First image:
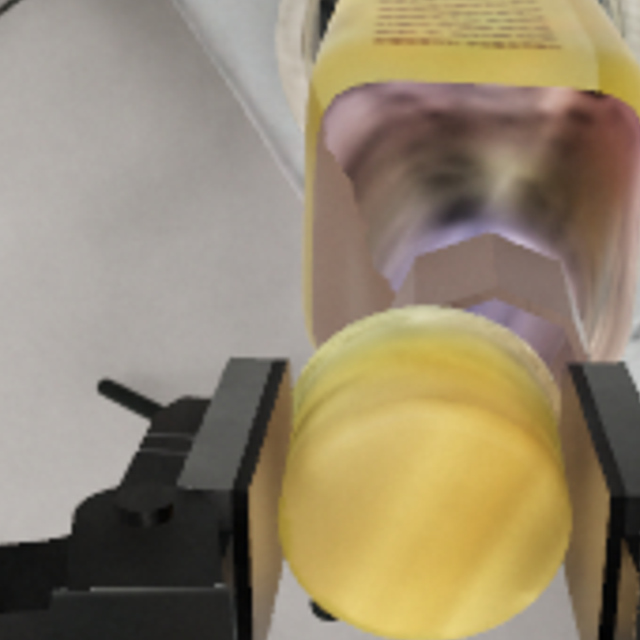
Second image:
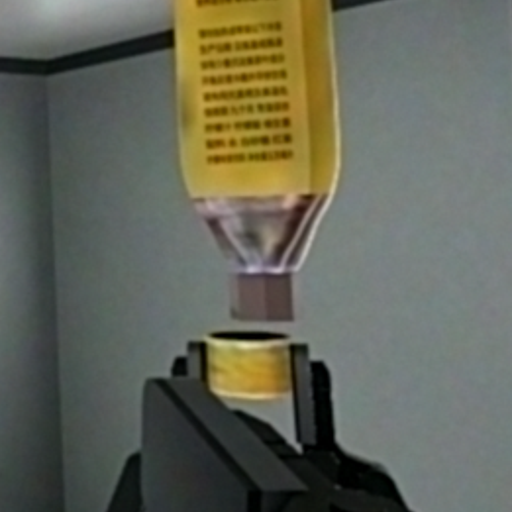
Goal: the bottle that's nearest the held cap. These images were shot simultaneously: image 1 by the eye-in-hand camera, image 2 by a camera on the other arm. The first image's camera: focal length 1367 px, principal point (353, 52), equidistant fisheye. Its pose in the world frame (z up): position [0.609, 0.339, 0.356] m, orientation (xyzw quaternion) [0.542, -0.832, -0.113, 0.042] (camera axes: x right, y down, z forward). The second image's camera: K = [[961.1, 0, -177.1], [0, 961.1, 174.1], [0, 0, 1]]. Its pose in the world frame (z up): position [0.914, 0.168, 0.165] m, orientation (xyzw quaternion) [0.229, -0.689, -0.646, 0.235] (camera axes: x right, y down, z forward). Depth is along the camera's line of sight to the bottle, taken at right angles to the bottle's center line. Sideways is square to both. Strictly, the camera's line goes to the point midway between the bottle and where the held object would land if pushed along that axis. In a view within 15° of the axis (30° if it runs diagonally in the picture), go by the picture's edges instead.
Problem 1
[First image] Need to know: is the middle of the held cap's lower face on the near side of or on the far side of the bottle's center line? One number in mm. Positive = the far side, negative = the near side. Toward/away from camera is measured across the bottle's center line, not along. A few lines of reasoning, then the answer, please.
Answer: The first image: leading end at (425, 429), bottle at (489, 387)
The second image: leading end at (247, 335), bottle at (267, 319)
Let g be the gap along the axis, d the offset away from the first image's camera, and s the offset to the right in the first image
s ≈ -7.8 mm
In the first image it looks 4.3 mm out along the axis: 0.46 g + 0.89 d + 0.04 s = 4.3
In the second image it looks 6.8 mm out along the axis: 1.0 g - 0.1 d + 0.01 s = 6.8
Solving: g = 7.0 mm, d = 1.5 mm
=> +1.5

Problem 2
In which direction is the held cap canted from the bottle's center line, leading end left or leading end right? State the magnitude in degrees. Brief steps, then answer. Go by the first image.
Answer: Leading end at (425, 429)
20 mm back along its center line: (425, 524)
If it were straight, that would be at (423, 521)
The difference has a component of 1.4 px right
At about 9.61 px/mm, that's 1.4 / 9.61 = 0.1 mm
Its back end leans asin(0.1 / 20) = 0° that way
=> 0 deg

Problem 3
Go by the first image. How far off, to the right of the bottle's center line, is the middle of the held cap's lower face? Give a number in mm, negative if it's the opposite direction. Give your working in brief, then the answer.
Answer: Leading end at (425, 429), bottle at (489, 387)
Gap along the axis ≈ 7.1 mm
Pushed straight on, it lands at (425, 401)
Its miss has a component of 64.0 px left
Scale that way ≈ 8.23 px/mm
Offset = 64.0 / 8.23 = 7.8 mm
=> -7.8
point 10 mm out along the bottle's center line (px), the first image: (492, 427)
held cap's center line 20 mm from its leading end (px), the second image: (250, 385)
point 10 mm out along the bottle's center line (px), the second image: (268, 344)
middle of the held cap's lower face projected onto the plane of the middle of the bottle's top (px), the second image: (246, 318)

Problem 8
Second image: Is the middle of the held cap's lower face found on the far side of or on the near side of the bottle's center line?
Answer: far side

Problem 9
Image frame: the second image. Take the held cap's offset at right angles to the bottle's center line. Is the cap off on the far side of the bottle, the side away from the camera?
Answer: Yes
